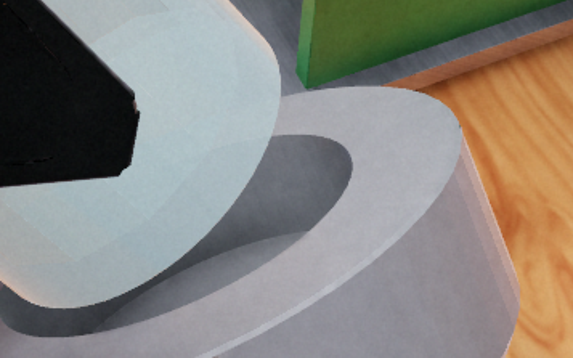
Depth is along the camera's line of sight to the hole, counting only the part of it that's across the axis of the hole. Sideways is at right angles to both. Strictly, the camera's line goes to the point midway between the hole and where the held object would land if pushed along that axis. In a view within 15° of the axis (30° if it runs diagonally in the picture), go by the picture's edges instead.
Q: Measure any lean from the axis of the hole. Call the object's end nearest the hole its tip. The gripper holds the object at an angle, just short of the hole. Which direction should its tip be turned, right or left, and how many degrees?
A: Left, 19 degrees
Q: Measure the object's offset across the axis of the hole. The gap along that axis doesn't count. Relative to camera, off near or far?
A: Far
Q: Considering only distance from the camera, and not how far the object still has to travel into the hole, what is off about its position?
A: It is too far from the camera
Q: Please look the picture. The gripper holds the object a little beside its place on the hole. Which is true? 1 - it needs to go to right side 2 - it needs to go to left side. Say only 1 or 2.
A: 1
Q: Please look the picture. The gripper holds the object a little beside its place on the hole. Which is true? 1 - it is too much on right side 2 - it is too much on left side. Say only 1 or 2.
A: 2
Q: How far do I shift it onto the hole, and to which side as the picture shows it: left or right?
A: 1.2 mm to the right
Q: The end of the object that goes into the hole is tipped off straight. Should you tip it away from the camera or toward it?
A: toward
